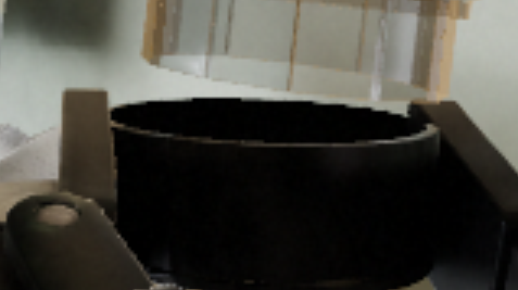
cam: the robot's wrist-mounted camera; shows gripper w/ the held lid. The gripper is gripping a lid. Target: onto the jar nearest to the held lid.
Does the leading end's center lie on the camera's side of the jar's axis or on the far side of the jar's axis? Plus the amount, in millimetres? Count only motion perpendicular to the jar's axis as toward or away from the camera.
Hard to tell from this view: probably between 1.0 mm to the camera's side and 20.0 mm to the far side. I'd look again from closer, or from another side.

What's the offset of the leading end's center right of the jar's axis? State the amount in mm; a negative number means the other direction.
-3.3

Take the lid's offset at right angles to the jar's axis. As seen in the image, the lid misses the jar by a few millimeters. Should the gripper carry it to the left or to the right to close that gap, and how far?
To the right, 3.3 mm

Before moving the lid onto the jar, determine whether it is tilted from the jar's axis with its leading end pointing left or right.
left

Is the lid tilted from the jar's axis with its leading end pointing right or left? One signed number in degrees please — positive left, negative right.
+5

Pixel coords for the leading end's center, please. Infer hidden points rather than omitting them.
[262, 117]

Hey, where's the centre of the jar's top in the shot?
[290, 76]

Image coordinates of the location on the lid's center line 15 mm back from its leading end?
[260, 218]

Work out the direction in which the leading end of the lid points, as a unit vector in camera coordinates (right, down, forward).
[0.01, -1.00, -0.01]

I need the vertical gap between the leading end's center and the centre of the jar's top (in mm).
7.0 mm

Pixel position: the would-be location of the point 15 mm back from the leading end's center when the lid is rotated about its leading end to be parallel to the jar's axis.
[251, 217]

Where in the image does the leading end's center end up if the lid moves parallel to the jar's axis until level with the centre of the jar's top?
[267, 71]
